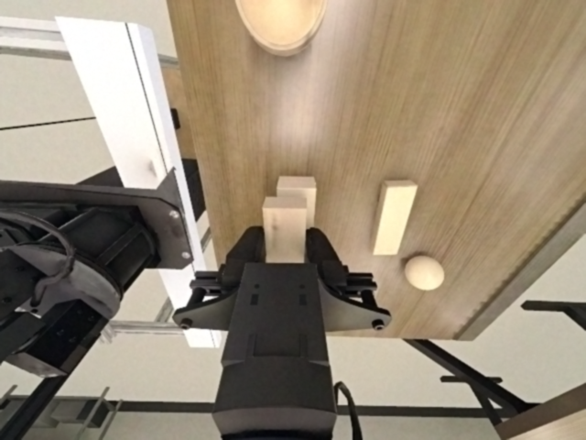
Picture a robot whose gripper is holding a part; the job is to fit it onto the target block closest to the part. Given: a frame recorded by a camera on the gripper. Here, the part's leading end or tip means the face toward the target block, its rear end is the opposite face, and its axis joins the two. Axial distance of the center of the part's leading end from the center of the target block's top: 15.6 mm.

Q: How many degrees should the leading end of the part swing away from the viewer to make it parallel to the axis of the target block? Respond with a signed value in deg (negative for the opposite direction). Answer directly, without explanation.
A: 0

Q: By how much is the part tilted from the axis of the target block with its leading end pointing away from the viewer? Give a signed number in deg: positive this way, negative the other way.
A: 0

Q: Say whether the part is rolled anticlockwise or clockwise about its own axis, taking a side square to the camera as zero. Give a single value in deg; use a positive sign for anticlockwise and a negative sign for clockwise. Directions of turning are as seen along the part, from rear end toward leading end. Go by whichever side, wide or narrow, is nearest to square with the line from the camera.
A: 2

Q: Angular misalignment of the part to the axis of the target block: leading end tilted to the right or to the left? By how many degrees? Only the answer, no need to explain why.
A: 0 degrees

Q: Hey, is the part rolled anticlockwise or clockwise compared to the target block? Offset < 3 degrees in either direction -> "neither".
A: neither
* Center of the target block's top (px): (296,222)
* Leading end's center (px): (285,232)
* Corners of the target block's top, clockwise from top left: (276,188), (316,188), (312,250), (278,250)
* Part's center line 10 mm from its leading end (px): (285,240)
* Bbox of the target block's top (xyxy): [276, 188, 316, 250]
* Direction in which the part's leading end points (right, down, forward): [0.00, -0.56, 0.83]
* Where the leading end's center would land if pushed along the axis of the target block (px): (286,221)
